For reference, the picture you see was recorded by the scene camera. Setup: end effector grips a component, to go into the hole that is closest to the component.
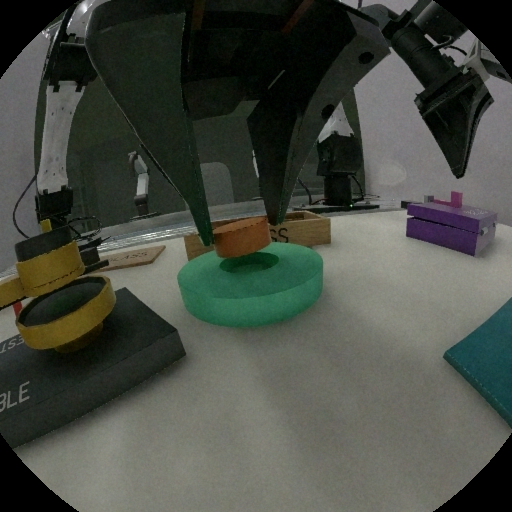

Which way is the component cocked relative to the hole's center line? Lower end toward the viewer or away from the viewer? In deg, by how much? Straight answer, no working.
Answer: toward, 1°
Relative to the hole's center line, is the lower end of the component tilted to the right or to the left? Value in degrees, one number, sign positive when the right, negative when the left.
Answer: 8
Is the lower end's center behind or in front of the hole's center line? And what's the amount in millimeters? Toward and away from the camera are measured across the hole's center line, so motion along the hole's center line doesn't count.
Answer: behind, 5 mm
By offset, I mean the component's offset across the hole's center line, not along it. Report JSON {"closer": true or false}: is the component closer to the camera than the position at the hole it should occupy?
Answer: {"closer": false}
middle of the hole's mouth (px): (249, 261)
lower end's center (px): (243, 247)
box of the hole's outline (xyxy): [219, 252, 279, 273]
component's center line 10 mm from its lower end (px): (239, 232)
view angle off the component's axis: 76°
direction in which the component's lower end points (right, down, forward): [0.23, 0.93, 0.29]
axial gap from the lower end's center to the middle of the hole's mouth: 8 mm
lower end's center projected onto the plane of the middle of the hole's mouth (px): (245, 259)
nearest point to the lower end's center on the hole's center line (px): (247, 249)
